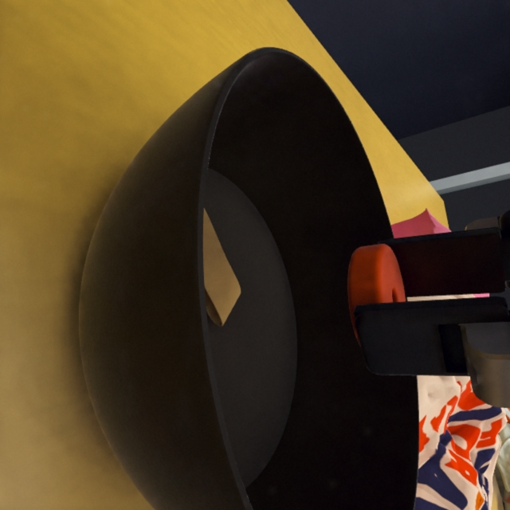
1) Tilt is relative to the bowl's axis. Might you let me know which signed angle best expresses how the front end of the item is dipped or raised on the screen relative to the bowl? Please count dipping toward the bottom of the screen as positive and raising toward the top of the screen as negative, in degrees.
-2.7°
